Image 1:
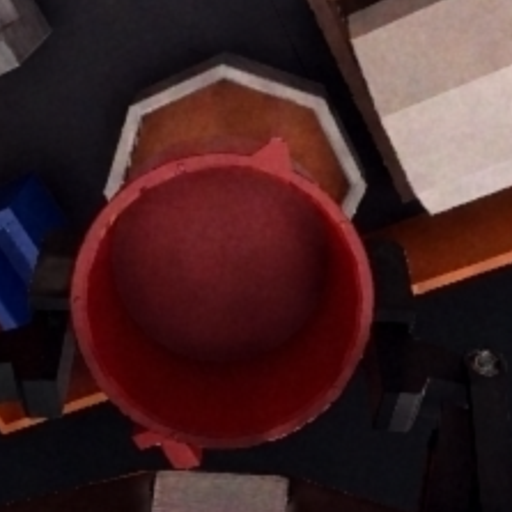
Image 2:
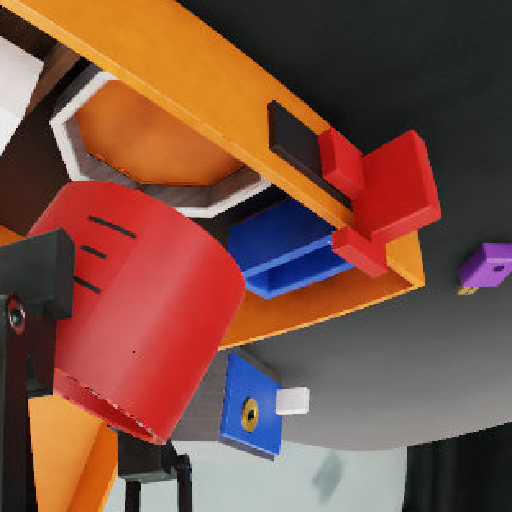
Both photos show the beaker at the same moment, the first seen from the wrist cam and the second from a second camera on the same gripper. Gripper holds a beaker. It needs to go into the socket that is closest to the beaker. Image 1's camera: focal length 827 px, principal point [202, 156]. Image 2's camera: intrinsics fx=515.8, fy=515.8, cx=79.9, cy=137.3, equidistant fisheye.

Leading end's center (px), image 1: [220, 253]
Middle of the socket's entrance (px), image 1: [232, 191]
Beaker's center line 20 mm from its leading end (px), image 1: [220, 274]
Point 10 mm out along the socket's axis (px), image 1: [228, 208]
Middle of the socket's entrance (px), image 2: [164, 155]
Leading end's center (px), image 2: [148, 250]
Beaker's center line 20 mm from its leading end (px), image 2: [108, 313]
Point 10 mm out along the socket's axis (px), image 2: [160, 181]
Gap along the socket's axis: 32.7 mm
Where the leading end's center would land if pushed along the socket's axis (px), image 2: [163, 155]
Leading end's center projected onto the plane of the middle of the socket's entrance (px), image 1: [232, 189]

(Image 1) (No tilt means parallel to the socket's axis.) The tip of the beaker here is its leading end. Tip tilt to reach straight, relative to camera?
20° toward the camera.

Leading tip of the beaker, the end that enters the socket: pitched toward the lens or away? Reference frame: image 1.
Away

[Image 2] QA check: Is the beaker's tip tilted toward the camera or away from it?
The tip is tilted 4° toward the camera.
